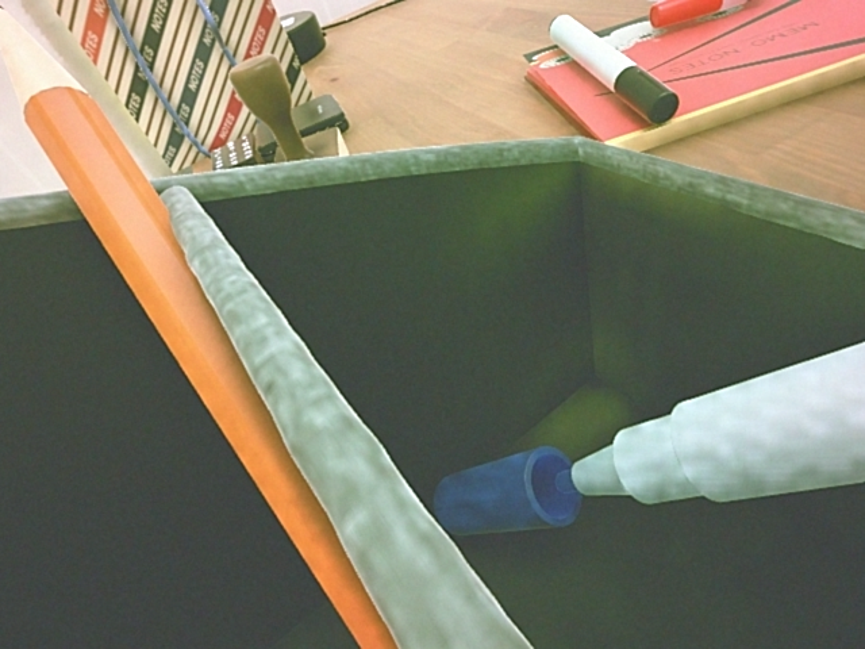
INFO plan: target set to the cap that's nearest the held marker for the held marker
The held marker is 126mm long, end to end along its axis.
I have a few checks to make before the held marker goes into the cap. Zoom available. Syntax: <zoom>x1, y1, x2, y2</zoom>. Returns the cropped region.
<zoom>510, 430, 690, 610</zoom>
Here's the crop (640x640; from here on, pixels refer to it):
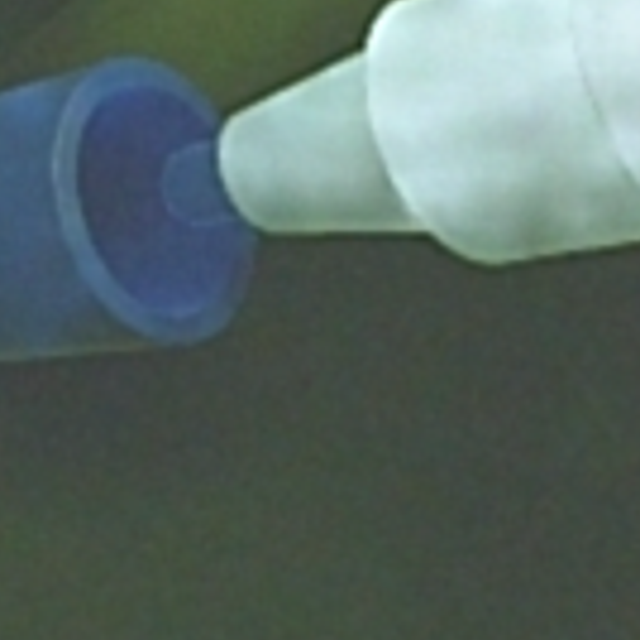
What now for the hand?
It's lined up and straight, so slide it straight in.
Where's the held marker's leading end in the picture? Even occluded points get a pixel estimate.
(179,190)
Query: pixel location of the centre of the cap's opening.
(159,196)
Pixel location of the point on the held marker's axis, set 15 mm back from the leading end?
(404,137)
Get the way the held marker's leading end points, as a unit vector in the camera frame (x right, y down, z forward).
[-0.52, 0.41, 0.75]
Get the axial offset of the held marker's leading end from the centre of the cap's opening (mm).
1.9
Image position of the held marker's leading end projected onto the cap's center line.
(184,191)
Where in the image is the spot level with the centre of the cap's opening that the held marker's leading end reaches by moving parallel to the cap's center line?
(154,195)
